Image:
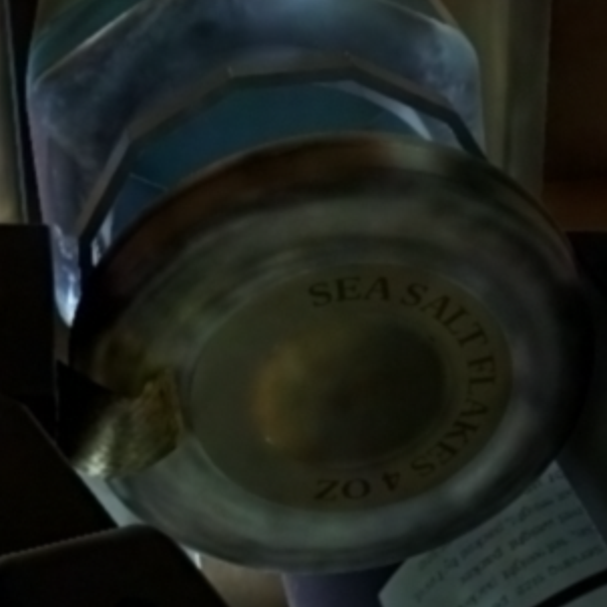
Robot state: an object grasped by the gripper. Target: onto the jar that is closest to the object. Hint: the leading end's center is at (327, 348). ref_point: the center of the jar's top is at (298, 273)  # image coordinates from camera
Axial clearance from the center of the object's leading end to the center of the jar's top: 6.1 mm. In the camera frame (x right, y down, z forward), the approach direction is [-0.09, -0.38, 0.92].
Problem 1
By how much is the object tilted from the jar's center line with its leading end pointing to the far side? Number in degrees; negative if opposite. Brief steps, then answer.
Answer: If it were straight, the object would be seen about 33° from end-on
It's seen about 41° from end-on
Its tail end leans 41 - 33 = 8° to the far side, so its leading end points to the near side
So: -8
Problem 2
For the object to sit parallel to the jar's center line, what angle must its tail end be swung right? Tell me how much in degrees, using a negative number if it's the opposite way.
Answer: 4
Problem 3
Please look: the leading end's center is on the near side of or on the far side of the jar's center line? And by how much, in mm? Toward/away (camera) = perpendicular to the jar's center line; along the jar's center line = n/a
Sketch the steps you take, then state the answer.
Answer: Leading end at (327, 348), jar at (298, 273)
Gap along the axis ≈ 6.1 mm
Pushed straight on, it lands at (315, 316)
Its miss has a component of 46.5 px to the far side
Scale that way ≈ 8.75 px/mm
Offset = 46.5 / 8.75 = 5.3 mm
So: Far side, 5.3 mm
